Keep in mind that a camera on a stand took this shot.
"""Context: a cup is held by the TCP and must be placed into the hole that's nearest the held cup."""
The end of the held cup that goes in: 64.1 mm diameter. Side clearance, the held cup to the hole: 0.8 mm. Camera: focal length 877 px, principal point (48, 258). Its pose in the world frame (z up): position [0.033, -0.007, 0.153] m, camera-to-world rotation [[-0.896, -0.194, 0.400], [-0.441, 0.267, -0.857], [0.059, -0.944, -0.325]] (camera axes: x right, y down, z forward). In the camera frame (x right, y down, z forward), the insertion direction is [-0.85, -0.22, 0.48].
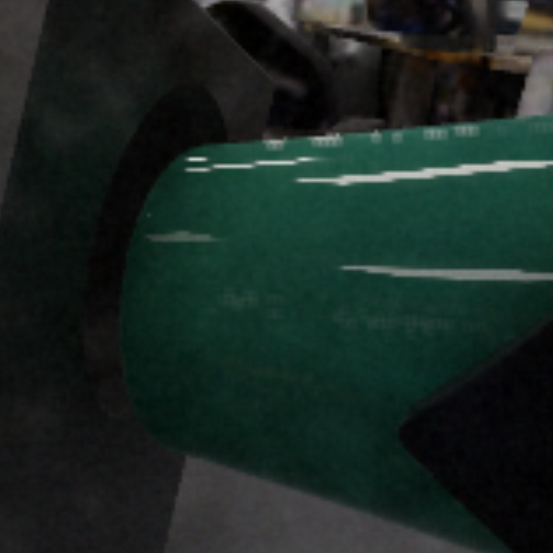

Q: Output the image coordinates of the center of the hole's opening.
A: (166, 254)
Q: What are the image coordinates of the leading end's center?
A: (180, 292)
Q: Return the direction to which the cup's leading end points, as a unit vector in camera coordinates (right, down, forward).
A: [-0.84, -0.10, 0.54]
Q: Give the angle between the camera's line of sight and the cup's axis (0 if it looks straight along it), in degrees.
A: 66°
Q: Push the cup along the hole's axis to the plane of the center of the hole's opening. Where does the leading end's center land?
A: (164, 288)
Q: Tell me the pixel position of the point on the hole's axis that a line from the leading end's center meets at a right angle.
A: (183, 258)
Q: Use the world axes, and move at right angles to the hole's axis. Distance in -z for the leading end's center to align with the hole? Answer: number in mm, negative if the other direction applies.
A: -7.4
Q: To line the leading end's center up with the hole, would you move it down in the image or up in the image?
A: Up
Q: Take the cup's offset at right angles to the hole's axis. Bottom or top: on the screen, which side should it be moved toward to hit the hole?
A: top
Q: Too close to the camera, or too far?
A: Too far.
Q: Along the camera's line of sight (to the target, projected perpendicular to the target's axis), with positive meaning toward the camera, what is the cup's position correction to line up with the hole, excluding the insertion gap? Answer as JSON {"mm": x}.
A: {"mm": 3.5}
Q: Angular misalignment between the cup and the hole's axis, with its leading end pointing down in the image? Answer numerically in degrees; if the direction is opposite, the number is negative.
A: +6
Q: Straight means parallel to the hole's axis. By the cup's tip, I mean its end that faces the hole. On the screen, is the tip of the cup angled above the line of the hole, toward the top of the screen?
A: No
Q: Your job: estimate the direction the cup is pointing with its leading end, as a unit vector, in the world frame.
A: [0.98, -0.12, -0.13]
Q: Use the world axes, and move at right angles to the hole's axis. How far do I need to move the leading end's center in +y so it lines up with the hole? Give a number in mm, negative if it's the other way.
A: +0.9
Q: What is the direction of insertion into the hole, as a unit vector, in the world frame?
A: [1.00, -0.09, 0.00]
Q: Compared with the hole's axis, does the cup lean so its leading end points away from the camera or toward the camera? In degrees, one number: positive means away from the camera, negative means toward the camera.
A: +4
